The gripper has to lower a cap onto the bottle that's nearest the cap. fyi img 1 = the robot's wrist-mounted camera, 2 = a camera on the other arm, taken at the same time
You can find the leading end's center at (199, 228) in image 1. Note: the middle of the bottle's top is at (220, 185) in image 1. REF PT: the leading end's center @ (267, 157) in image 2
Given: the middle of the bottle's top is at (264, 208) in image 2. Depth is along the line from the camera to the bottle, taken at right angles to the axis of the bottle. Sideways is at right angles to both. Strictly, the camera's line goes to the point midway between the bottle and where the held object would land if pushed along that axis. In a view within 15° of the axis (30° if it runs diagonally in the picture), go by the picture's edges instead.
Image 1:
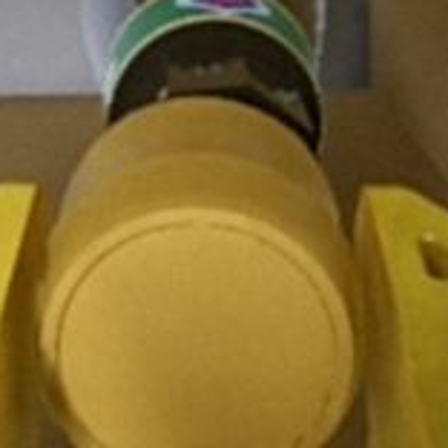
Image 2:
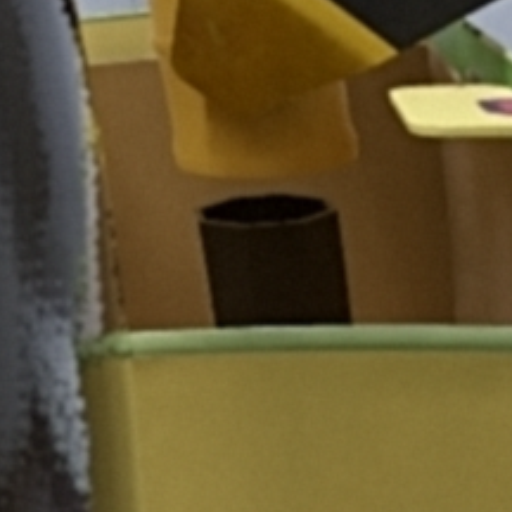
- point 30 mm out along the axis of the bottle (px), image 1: (229, 272)
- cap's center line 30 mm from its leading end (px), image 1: (196, 338)
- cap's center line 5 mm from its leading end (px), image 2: (262, 130)
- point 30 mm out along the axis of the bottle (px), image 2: (234, 50)
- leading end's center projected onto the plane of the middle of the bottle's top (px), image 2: (276, 211)
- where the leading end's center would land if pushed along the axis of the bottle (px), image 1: (198, 201)
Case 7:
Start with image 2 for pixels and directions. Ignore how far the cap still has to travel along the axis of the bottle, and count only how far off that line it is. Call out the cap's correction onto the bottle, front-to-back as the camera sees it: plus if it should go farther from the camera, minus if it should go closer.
+3.0 mm
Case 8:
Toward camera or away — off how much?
3.0 mm toward the camera.
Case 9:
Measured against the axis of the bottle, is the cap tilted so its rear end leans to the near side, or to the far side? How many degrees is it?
near side, 1°
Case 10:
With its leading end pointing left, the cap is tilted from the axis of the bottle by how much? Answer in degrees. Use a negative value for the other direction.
1
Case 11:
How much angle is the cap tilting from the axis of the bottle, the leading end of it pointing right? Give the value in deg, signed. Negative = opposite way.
-1
